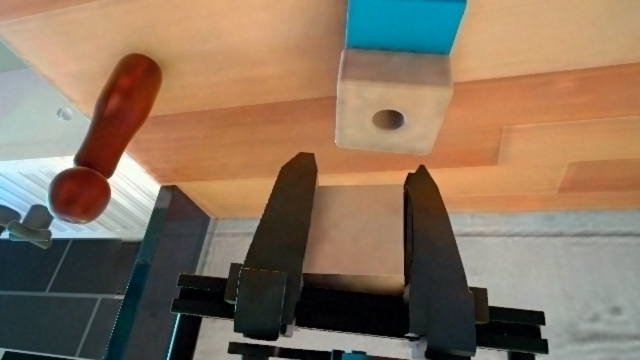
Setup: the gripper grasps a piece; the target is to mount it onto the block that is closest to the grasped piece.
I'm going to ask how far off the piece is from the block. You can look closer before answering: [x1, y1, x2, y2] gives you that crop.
[210, 0, 540, 330]
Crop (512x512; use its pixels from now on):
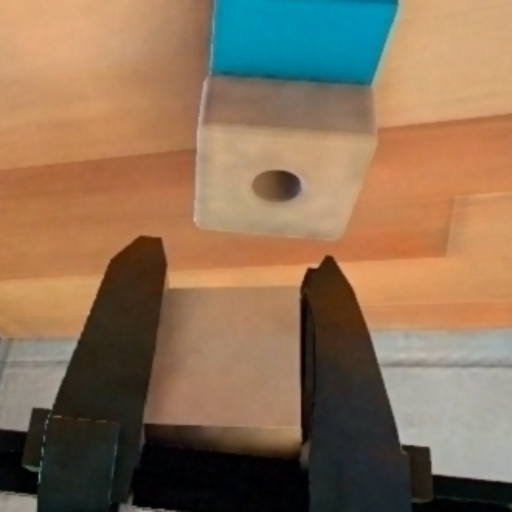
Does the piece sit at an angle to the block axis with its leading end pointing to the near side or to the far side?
Far side
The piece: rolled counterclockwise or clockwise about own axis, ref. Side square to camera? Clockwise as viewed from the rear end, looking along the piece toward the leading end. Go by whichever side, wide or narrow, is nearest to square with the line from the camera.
Counterclockwise
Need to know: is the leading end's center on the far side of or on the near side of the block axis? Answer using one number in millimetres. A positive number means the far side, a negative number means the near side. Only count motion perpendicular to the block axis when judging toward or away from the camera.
28
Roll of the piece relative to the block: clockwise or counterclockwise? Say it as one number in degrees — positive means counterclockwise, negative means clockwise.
11
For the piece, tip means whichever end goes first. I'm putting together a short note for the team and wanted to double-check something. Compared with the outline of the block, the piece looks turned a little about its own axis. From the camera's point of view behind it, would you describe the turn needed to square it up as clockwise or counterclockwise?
Clockwise
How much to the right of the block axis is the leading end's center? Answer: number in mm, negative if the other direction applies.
-7
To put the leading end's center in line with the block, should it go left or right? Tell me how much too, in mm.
Right, 7 mm
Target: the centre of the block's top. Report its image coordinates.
(276, 190)
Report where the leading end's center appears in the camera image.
(230, 326)
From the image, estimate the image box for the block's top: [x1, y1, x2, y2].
[193, 126, 382, 244]
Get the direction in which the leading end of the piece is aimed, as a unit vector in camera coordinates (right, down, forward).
[0.12, -0.80, 0.58]
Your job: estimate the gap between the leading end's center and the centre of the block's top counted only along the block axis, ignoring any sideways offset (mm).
14 mm
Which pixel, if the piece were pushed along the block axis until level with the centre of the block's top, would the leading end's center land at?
(234, 270)
